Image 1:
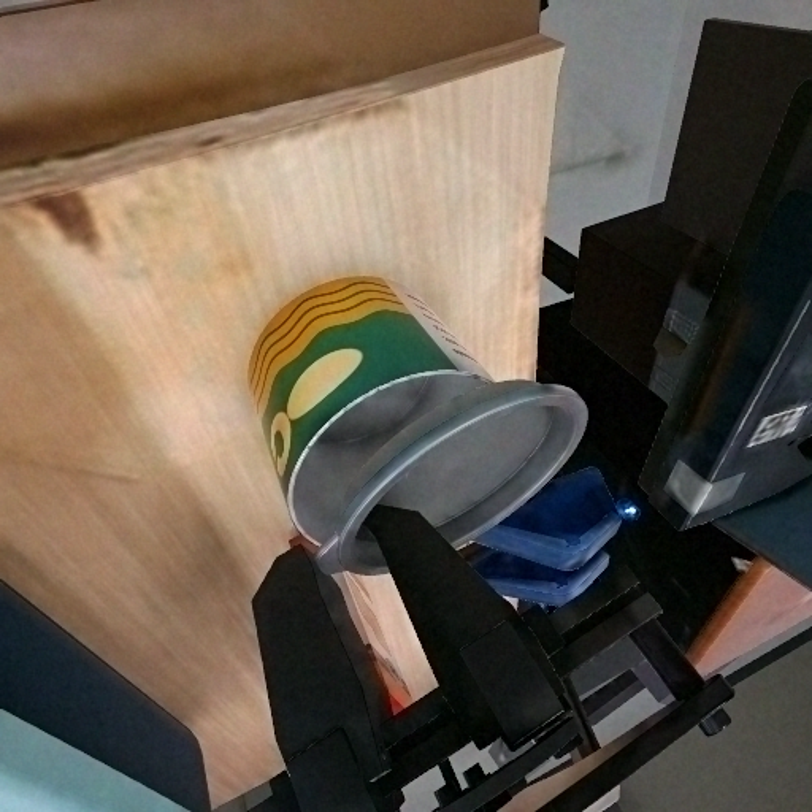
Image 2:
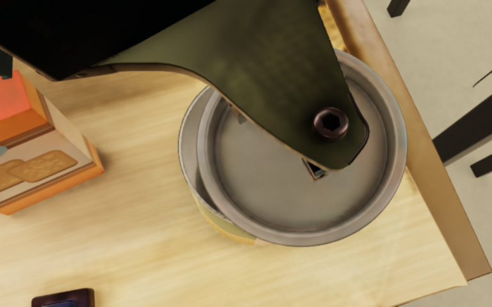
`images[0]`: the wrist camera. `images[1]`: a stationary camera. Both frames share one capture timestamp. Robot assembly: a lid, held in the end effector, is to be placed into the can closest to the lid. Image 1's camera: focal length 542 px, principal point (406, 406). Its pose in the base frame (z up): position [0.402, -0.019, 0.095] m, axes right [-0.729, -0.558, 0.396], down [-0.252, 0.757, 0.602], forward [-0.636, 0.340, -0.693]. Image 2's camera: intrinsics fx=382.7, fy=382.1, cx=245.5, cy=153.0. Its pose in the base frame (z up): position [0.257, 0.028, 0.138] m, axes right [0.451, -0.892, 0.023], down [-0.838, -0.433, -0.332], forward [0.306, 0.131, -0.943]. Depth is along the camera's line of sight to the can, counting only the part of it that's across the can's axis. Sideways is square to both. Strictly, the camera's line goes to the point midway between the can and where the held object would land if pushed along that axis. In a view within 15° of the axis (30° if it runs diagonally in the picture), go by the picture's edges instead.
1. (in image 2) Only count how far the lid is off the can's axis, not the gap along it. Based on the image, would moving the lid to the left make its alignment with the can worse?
No

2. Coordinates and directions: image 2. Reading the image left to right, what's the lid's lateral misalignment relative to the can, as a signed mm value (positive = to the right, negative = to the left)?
+11.1 mm

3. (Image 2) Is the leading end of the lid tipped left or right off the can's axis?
Right

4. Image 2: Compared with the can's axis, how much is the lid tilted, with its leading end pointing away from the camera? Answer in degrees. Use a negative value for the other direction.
+11

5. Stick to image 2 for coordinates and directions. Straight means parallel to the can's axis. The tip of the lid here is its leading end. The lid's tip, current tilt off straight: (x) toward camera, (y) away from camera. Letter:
y

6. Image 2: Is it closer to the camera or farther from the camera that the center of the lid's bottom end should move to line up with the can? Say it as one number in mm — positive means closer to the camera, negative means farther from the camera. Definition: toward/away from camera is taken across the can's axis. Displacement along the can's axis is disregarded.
-1.5

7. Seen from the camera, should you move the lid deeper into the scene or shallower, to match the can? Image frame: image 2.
Deeper
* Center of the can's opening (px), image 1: (409, 472)
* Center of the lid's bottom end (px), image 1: (450, 465)
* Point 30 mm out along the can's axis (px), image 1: (463, 565)
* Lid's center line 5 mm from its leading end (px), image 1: (461, 481)
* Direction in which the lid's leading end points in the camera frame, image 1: [-0.47, -0.72, 0.51]
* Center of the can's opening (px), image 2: (266, 142)
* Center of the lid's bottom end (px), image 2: (298, 145)
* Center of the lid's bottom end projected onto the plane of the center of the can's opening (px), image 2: (294, 154)
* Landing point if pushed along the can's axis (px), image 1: (433, 440)

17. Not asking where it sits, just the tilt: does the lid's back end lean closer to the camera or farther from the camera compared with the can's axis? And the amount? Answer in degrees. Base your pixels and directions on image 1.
13° farther

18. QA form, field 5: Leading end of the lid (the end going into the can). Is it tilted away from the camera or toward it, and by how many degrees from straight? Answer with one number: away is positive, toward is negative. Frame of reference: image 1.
-13°
